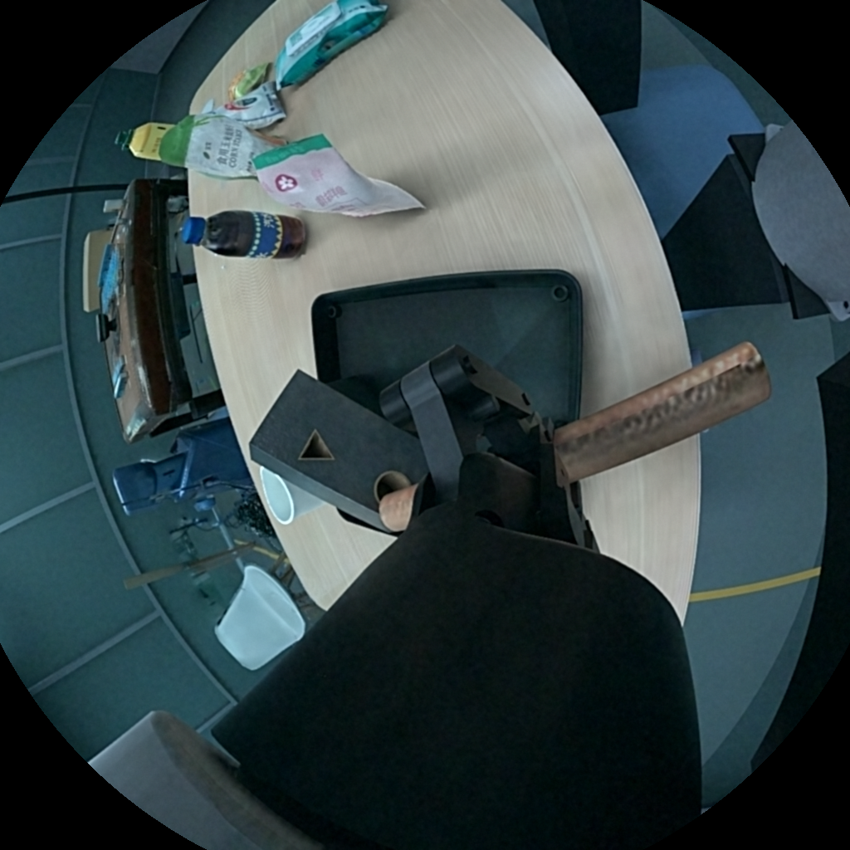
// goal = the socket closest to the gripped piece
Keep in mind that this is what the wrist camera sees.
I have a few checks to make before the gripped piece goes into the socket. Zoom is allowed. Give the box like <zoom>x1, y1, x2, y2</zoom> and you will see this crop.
<zoom>320, 460, 450, 590</zoom>
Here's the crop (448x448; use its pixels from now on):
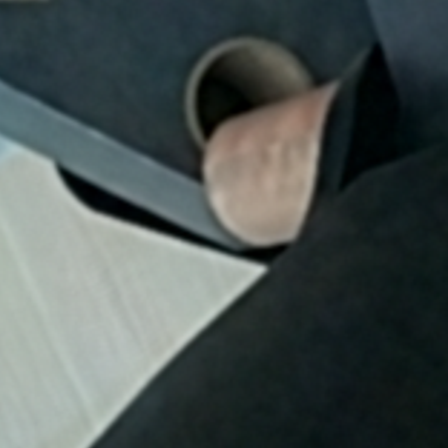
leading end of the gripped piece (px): (253, 181)
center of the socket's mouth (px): (254, 107)
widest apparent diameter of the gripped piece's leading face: 131 px
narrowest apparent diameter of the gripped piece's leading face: 97 px
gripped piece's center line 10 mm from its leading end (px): (284, 172)
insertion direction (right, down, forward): [-0.45, 0.35, 0.82]
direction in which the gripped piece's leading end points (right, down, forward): [-0.71, 0.37, 0.59]
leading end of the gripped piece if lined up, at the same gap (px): (279, 95)
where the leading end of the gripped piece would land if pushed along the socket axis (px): (228, 188)
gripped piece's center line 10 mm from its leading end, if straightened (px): (270, 175)
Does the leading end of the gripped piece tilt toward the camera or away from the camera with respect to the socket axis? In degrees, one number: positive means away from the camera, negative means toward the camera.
-20
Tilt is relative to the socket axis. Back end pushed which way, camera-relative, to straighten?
Toward the camera.
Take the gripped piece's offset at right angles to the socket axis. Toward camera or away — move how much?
13.5 mm away from the camera.
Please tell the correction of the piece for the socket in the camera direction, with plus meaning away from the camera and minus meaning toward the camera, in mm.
+13.5 mm
